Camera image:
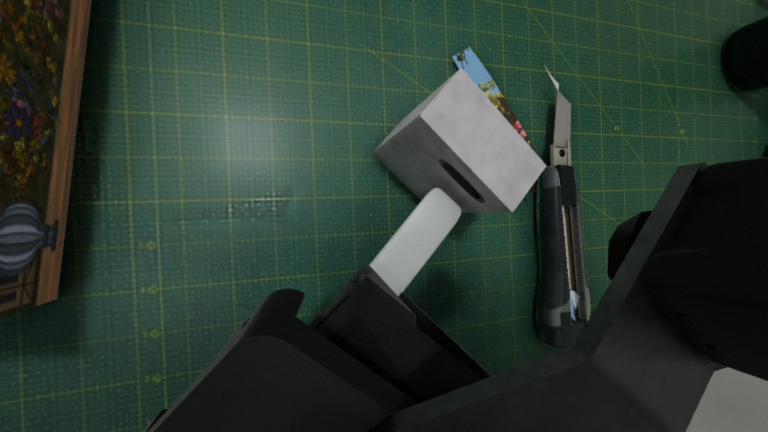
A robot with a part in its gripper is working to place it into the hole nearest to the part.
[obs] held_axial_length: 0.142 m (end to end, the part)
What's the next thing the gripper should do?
Swing the part's rear end 4.2° to the near side, pivoting on its leading end. Shift the part 15.2 mm to the near side. Then guide it straight in.

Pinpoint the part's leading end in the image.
[450, 197]

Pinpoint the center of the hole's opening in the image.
[462, 181]

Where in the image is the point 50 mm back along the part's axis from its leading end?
[393, 269]

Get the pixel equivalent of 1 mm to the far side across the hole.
0.9

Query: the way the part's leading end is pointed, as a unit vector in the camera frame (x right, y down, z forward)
[0.63, -0.77, 0.12]

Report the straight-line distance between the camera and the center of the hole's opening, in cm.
15.7 cm

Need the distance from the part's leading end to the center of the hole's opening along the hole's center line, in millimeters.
4.8 mm

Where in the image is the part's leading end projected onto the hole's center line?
[456, 188]

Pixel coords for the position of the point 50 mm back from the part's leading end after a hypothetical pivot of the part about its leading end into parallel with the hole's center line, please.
[394, 269]

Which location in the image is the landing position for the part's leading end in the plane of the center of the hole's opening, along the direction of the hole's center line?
[455, 191]

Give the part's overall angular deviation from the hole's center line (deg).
4.2°
